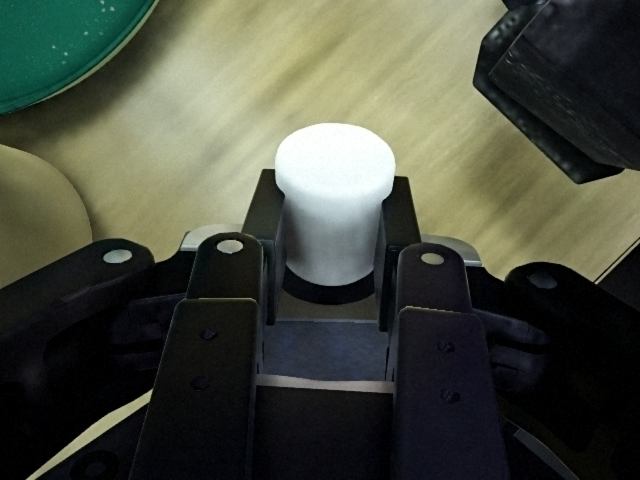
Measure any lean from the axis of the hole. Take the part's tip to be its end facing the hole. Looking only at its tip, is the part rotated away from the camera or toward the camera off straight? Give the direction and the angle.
Away from the camera, 16°

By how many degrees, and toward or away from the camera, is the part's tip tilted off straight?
16 degrees, away from the camera.

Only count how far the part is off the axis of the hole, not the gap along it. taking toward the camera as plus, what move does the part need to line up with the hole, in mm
-4.6 mm
